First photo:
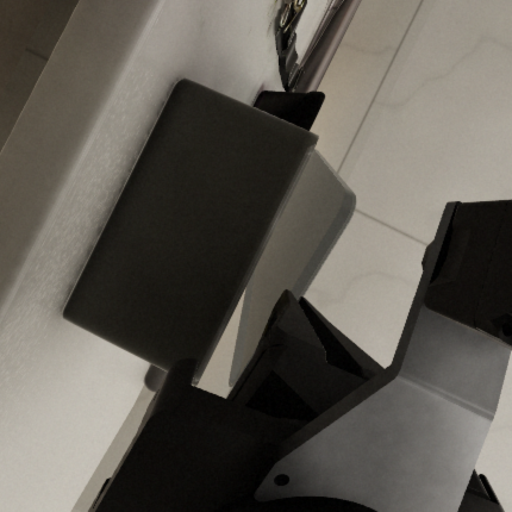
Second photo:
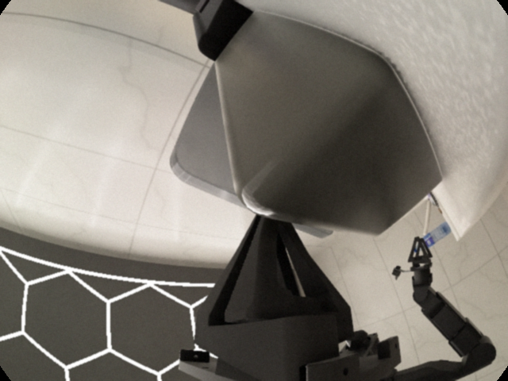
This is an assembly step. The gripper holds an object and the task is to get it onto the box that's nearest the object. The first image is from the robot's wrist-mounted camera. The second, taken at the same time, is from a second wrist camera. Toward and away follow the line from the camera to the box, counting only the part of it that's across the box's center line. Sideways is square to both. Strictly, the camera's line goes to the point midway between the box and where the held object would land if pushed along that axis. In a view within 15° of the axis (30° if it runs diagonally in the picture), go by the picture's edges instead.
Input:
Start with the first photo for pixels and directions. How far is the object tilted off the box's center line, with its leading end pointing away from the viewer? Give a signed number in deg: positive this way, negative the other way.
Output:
-5
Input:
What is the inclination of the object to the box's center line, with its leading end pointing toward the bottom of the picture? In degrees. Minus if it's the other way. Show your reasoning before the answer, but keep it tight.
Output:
Leading end at [282, 230]
10 mm back along its center line: [292, 235]
If it were straight, that would be at [292, 235]
The difference has a component of 0.2 px toward the bottom of the picture
At about 1.15 px/mm, that's 0.2 / 1.15 = 0.2 mm
Its rear end leans asin(0.2 / 10) = 1° that way, so its leading end points toward the top of the picture
=> -1
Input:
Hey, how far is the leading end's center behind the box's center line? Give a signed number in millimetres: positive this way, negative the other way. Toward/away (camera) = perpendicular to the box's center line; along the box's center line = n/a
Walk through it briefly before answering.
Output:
The first photo: leading end at [282, 230], box at [265, 222]
The second photo: leading end at [265, 125], box at [289, 130]
Let g be the gap along the axis, d the offset away from the first photo's camera, and s the offset downward in the first photo
s ≈ 0.6 mm
In the first photo it looks 16.4 mm out along the axis: 1.0 g - 0.05 d = 16.4
In the second photo it looks -21.6 mm across the axis (right is positive): -0.76 d - 0.65 s = -21.6
Solving: g = 17.8 mm, d = 27.9 mm
=> +27.9
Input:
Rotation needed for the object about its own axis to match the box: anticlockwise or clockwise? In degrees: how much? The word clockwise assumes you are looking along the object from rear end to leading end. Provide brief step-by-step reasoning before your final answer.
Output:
Across its leading end, its midline runs from [244, 295] to [323, 160]
Matched to the box, that would run from [243, 302] to [320, 159]
So it's rolled about 9° anticlockwise
=> clockwise, 9 deg
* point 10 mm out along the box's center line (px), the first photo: [277, 227]
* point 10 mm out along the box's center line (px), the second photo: [282, 138]
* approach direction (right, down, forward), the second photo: [0.56, -0.60, -0.57]
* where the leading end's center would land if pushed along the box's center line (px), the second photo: [276, 112]
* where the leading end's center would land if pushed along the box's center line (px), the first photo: [263, 221]
